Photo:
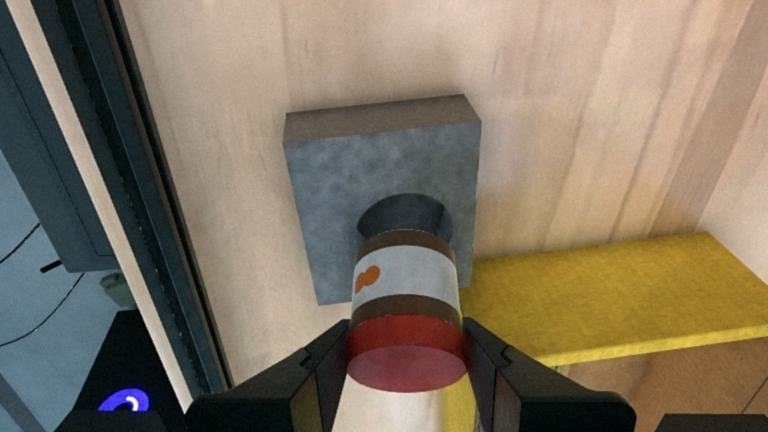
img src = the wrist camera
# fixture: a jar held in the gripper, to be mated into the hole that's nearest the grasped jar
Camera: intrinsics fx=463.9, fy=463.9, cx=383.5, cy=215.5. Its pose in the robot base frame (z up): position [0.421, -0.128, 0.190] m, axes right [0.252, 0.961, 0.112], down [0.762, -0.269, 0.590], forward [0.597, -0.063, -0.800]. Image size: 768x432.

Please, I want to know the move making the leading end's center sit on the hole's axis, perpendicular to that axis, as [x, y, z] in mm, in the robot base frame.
[-6.3, 2.5, 0.0]
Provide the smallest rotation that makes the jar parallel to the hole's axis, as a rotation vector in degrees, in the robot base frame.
[-10, -11, 0]
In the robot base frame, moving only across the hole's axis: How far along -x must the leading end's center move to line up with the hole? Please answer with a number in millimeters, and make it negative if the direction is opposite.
6.3
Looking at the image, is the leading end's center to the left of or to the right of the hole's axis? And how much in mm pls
left, 2.1 mm
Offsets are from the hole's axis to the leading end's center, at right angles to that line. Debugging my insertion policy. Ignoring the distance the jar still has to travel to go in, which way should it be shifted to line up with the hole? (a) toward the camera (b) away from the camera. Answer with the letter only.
a
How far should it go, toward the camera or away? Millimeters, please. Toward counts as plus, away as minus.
+6.4 mm
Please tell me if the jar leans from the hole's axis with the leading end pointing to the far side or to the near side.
near side
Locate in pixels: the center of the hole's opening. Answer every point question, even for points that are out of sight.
(404, 234)
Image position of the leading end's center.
(404, 257)
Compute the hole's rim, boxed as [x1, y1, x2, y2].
[354, 193, 453, 271]
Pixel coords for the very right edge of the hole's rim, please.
(453, 223)
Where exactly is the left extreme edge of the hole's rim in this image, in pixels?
(355, 245)
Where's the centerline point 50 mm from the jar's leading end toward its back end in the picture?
(406, 366)
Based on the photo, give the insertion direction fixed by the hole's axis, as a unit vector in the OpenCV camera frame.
[-0.11, -0.59, 0.80]
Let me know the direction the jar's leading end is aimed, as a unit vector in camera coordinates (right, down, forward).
[0.02, -0.76, 0.65]
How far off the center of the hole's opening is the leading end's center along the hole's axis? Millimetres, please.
7.8 mm
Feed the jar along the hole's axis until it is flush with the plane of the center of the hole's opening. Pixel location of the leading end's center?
(402, 246)
